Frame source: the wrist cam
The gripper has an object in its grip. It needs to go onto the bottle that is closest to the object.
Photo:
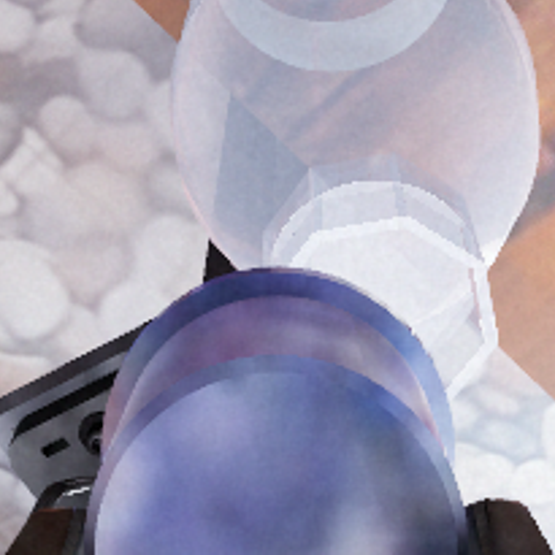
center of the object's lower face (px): [278, 438]
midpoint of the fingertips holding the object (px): [278, 547]
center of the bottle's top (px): [380, 323]
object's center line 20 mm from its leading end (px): [275, 552]
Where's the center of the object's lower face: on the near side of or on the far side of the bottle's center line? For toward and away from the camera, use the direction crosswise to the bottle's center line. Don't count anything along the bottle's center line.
near side
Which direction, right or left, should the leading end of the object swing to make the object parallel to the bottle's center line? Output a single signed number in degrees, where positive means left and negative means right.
-1
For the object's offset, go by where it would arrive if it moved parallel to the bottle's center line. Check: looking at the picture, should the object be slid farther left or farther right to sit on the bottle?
Farther right
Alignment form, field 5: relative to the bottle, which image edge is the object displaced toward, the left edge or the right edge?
Left edge
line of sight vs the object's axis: 24 degrees
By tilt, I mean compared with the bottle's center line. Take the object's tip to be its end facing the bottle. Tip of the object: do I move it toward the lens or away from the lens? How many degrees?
Toward the lens, 15°
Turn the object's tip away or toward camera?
toward
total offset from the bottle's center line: 11.5 mm
